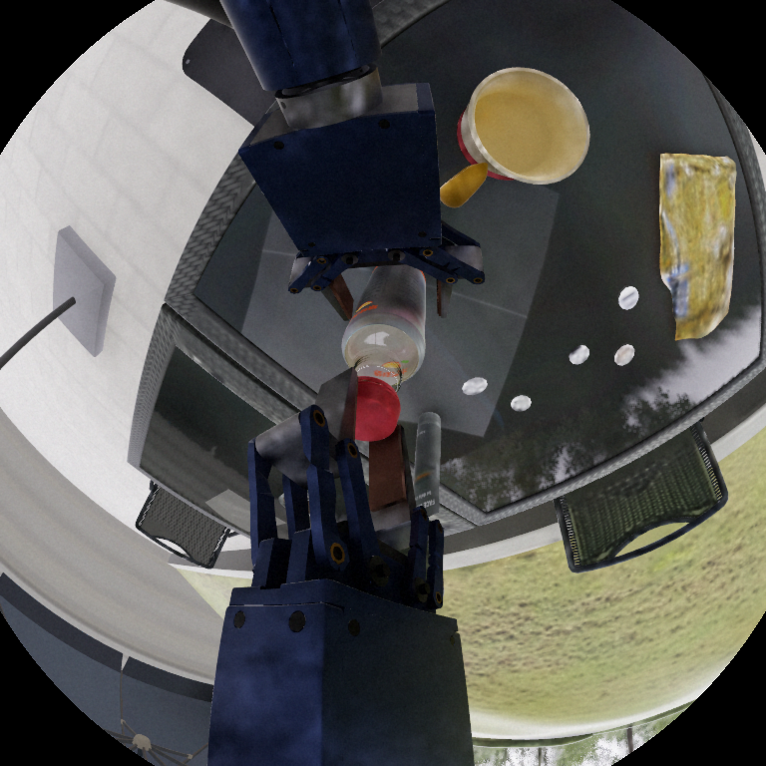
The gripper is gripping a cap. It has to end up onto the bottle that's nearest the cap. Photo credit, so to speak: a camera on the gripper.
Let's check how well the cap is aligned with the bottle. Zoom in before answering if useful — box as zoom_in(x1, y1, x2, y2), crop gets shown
zoom_in(310, 350, 430, 470)
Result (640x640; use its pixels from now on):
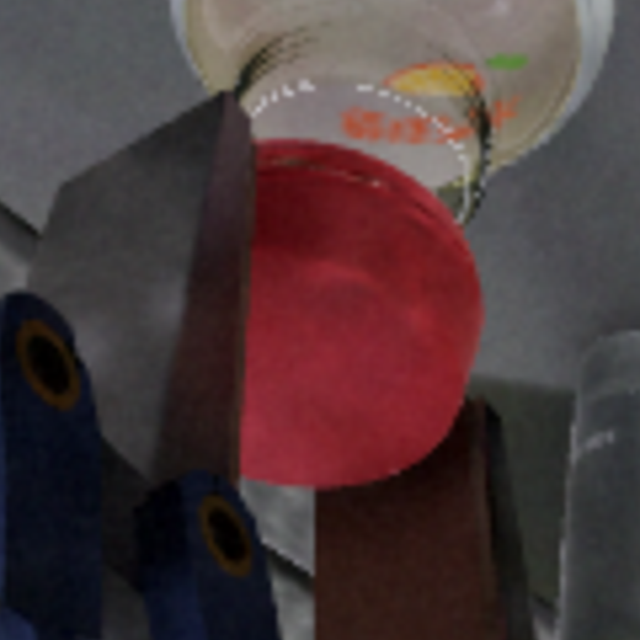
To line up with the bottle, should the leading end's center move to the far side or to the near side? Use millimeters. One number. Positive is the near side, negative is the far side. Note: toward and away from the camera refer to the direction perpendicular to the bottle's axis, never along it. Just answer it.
+2.7
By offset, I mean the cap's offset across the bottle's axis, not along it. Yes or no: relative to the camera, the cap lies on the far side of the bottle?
Yes
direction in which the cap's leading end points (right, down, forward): [0.12, -0.65, 0.75]
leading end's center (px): (309, 262)
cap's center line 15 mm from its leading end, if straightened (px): (286, 360)
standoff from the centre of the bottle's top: 11.5 mm
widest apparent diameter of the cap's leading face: 337 px
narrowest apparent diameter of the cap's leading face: 239 px
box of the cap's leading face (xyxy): [144, 130, 478, 376]
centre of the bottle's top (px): (347, 182)
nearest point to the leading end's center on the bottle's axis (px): (332, 249)
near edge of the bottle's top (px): (371, 80)
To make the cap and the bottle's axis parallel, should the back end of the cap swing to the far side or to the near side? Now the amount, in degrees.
near side, 1°
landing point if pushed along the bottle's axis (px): (325, 194)
